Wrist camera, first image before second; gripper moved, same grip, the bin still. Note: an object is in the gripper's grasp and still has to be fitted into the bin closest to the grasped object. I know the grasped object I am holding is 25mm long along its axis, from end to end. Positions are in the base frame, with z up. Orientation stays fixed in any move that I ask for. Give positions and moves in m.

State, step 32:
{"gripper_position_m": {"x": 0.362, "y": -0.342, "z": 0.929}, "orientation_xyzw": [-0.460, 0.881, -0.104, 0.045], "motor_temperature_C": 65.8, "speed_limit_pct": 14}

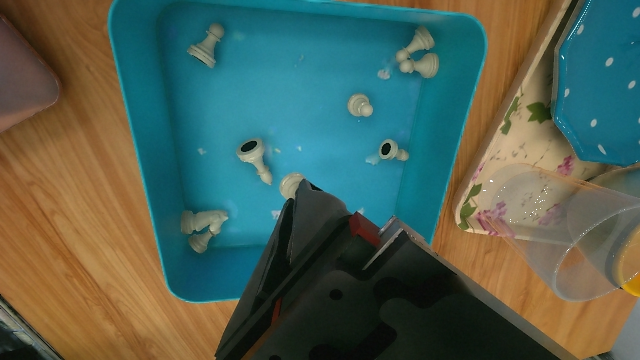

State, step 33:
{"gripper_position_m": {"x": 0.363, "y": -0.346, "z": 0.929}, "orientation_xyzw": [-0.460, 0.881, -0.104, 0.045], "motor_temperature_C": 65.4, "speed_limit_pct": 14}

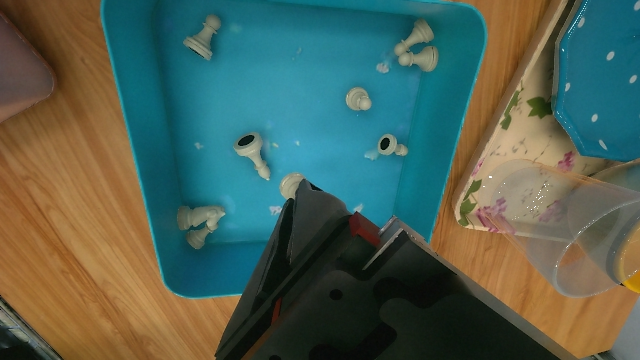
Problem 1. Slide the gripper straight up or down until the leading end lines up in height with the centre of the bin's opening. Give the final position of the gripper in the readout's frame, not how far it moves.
{"x": 0.363, "y": -0.346, "z": 0.925}

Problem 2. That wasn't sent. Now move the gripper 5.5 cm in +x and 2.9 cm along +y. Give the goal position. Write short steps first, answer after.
Now at {"x": 0.363, "y": -0.346, "z": 0.929}
Move by {"x": 0.055, "y": 0.029, "z": 0.000}
x: 0.363 + 0.055 = 0.418
y: -0.346 + 0.029 = -0.317
z: 0.929 + 0.000 = 0.929
Answer: {"x": 0.418, "y": -0.317, "z": 0.929}

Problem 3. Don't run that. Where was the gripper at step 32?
{"x": 0.362, "y": -0.342, "z": 0.929}
